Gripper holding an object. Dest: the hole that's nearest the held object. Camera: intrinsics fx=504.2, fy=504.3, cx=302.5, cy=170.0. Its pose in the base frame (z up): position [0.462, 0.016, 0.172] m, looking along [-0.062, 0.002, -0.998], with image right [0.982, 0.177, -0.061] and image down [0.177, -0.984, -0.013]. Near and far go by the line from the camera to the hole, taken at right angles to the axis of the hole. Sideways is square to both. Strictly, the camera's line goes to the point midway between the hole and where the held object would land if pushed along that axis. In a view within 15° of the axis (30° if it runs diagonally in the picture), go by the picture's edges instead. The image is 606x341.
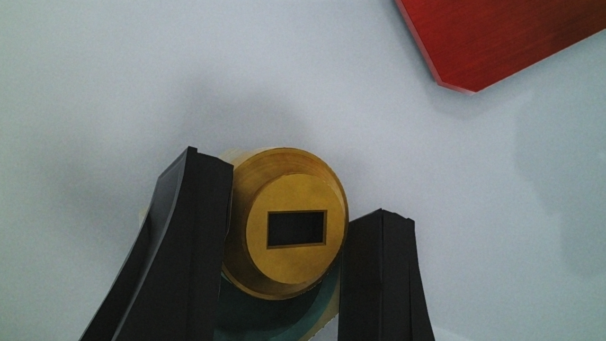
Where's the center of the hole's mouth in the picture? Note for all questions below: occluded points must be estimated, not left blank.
(261, 269)
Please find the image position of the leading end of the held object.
(271, 219)
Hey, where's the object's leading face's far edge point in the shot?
(323, 251)
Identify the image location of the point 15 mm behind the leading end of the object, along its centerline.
(294, 227)
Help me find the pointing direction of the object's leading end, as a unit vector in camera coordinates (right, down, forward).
[-0.47, -0.06, 0.88]
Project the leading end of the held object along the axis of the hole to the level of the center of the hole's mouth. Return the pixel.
(268, 218)
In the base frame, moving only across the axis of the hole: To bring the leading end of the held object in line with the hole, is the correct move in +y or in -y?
-y
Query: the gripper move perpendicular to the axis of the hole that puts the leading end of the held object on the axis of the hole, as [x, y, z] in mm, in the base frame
[0.4, -15.6, -0.5]
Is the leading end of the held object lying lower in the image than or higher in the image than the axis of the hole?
Higher
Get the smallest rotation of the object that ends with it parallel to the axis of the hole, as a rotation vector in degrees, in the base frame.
[2, -1, -1]
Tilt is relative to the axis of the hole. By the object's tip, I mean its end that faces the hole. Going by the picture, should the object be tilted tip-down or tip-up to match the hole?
tip-up
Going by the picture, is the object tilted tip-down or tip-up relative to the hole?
tip-down
